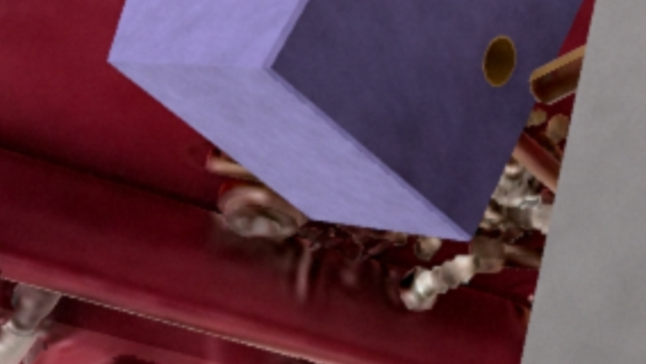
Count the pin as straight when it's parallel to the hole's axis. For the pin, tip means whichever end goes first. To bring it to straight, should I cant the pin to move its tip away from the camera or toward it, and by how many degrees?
Tip away from the camera, 13°
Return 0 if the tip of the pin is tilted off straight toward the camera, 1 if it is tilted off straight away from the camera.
0
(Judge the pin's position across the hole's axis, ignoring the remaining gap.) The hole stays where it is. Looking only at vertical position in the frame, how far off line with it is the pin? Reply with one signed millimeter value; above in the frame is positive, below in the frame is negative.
-2.7 mm
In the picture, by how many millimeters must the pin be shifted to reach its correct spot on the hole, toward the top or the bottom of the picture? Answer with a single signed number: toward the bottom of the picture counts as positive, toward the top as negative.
-2.7 mm
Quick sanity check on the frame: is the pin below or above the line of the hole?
Below
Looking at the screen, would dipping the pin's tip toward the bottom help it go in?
No
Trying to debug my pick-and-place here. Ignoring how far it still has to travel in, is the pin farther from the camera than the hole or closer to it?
Closer
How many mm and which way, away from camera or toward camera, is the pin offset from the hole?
2.0 mm toward the camera.
